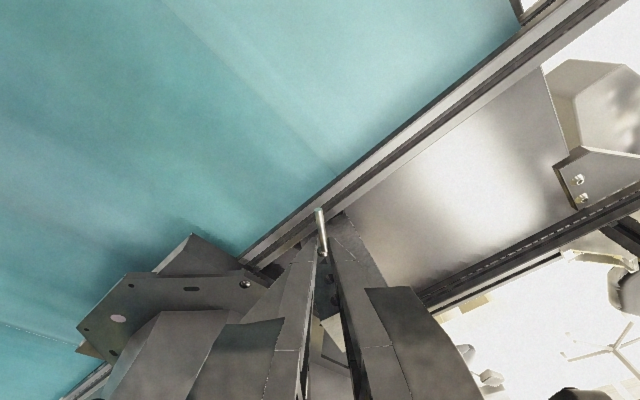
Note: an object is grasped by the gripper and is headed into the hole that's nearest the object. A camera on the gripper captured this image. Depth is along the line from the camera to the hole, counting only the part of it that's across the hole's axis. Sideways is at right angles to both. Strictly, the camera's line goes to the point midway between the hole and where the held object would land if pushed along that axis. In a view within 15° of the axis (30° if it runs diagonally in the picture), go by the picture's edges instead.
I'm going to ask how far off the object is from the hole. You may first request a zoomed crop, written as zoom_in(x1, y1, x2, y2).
zoom_in(270, 180, 390, 300)
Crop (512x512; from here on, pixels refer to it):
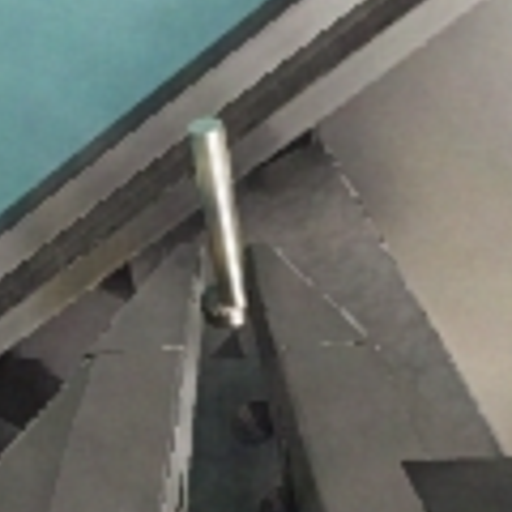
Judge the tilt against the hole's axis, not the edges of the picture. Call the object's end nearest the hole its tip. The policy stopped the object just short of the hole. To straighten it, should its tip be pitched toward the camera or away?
Its tip should be pitched away from the camera.
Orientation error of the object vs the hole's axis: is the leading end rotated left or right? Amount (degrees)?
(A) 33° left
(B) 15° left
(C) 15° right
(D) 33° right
B
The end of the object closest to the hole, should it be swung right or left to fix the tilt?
It should be swung right.
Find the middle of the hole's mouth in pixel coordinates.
(254, 423)
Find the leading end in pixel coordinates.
(228, 312)
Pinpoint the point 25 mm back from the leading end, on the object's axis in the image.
(199, 147)
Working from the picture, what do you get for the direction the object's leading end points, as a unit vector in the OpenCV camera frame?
[0.14, 0.89, 0.44]
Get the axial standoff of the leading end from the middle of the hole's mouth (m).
0.022 m
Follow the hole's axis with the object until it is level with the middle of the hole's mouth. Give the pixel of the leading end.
(283, 411)
